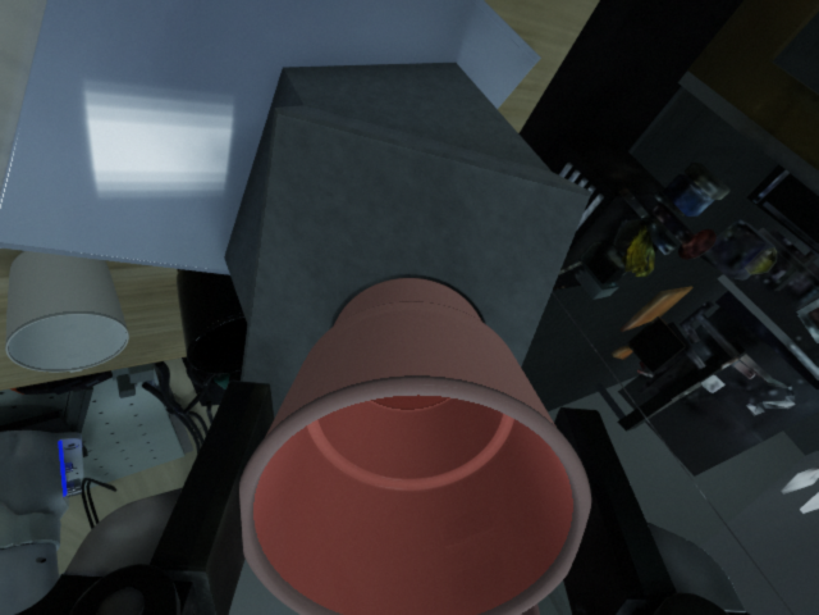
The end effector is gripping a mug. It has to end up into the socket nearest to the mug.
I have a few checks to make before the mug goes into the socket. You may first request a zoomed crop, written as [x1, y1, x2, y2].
[170, 185, 600, 615]
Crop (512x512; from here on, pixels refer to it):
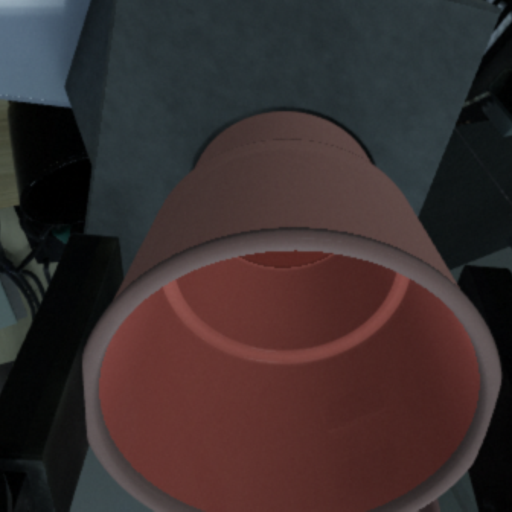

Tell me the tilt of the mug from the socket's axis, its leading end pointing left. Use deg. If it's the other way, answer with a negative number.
1

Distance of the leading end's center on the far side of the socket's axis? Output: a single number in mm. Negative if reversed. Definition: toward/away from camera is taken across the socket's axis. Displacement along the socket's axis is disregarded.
-2.7

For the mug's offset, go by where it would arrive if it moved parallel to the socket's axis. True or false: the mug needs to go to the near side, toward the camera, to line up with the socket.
False

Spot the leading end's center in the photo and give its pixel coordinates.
(283, 195)

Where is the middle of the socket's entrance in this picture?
(283, 198)

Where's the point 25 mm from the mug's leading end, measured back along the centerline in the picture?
(285, 251)

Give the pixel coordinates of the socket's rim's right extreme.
(380, 197)

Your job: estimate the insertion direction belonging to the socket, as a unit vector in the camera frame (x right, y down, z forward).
[-0.01, -0.41, 0.91]

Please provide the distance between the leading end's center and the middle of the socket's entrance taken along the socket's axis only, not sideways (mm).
2.8

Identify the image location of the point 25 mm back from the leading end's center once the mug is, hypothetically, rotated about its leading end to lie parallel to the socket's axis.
(284, 251)

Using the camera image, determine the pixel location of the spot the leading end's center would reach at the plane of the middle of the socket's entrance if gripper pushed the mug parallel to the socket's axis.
(283, 189)
